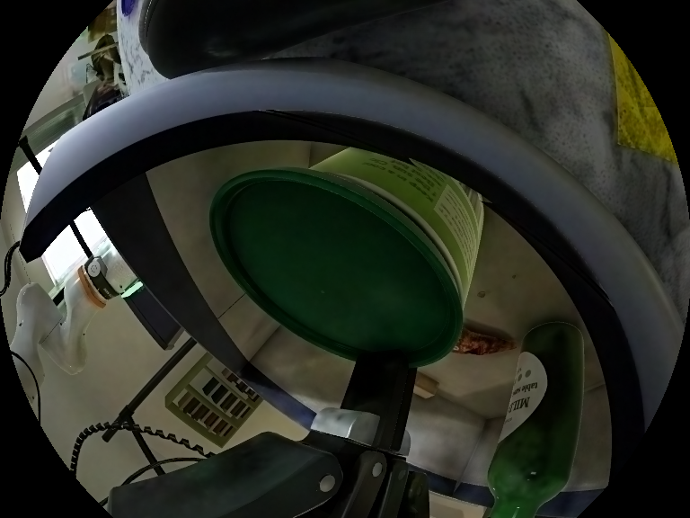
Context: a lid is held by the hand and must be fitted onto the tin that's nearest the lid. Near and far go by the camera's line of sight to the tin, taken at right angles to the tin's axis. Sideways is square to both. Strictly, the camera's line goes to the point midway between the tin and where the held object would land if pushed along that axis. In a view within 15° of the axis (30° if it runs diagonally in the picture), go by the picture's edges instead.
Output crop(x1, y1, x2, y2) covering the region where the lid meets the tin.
crop(160, 0, 560, 400)
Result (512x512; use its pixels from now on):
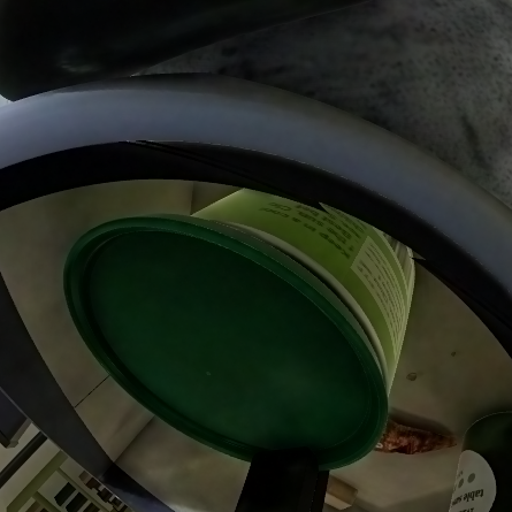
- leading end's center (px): (210, 370)
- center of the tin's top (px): (235, 367)
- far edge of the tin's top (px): (198, 407)
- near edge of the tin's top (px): (319, 273)
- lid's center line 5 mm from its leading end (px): (201, 385)
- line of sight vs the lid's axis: 62°
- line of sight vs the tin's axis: 58°
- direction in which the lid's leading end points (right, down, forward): [0.42, -0.68, 0.60]
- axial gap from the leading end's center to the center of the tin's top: 10.0 mm
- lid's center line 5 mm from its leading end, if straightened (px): (198, 383)
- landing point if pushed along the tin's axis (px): (232, 345)

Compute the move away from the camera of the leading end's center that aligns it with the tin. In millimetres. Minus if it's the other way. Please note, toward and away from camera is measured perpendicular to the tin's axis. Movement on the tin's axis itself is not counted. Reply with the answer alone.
+7.5

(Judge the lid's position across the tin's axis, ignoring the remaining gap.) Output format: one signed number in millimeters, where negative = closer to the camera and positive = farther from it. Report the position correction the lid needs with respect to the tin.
7.5

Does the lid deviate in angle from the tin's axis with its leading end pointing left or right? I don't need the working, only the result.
left

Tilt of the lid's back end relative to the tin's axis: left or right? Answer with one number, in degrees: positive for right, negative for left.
+8
